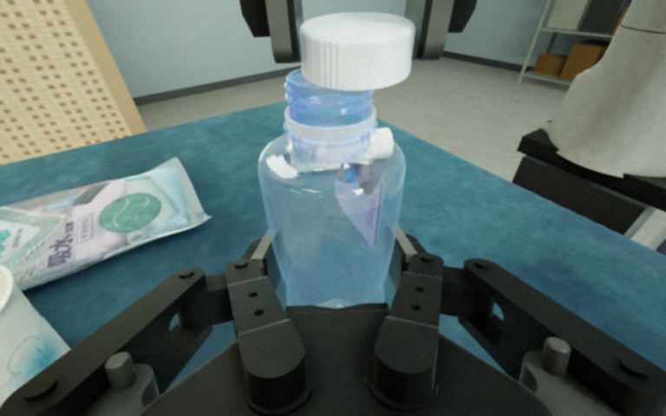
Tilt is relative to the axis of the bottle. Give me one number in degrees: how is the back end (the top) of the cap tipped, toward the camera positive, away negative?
+5°
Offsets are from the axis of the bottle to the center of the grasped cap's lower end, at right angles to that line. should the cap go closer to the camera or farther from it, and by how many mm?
farther from the camera, 6.2 mm
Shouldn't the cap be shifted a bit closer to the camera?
No
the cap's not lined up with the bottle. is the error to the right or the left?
to the right
